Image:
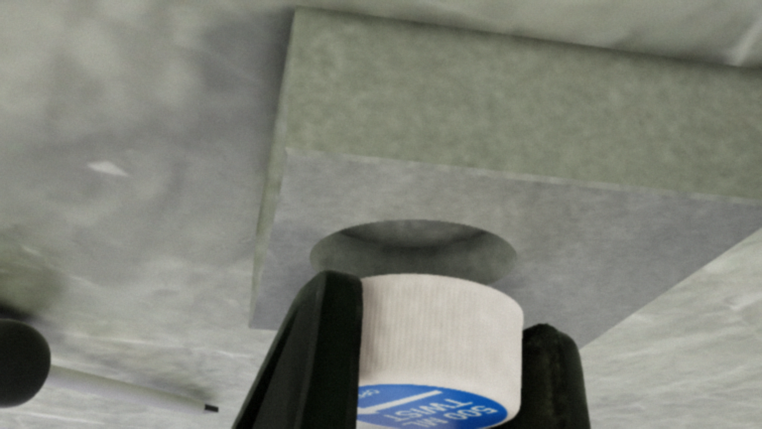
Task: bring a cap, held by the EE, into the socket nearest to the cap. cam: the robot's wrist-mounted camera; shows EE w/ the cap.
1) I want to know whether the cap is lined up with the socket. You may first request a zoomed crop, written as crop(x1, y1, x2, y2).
crop(270, 19, 680, 429)
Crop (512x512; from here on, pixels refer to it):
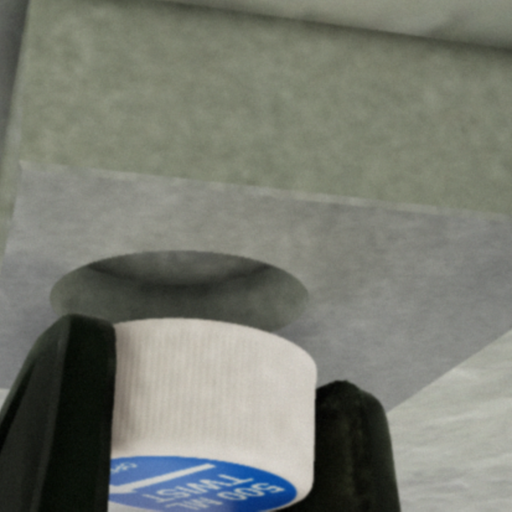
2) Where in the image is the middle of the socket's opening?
[178, 303]
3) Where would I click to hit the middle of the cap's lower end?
[191, 366]
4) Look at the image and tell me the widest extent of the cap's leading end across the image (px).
248
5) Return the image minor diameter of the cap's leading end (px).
87
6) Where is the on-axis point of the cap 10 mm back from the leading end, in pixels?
[186, 446]
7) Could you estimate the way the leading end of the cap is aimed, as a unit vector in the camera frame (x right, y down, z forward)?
[0.08, -0.89, 0.45]
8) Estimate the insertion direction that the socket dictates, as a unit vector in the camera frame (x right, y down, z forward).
[0.02, -0.91, 0.42]
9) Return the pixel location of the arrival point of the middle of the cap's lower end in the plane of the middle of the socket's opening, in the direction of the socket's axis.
[191, 311]
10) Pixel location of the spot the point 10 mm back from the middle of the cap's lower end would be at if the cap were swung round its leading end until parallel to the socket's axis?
[191, 447]
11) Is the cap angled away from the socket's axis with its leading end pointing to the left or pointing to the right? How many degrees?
3° right
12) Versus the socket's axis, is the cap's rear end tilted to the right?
No
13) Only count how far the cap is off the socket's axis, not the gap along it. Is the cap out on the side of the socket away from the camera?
Yes
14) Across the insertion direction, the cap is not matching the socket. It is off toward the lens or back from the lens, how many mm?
Back from the lens, 2.8 mm.
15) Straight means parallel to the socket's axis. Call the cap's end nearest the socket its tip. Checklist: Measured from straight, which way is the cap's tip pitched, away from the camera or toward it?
The tip is pitched 2° away from the camera.
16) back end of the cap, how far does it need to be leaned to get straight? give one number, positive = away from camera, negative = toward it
+2°
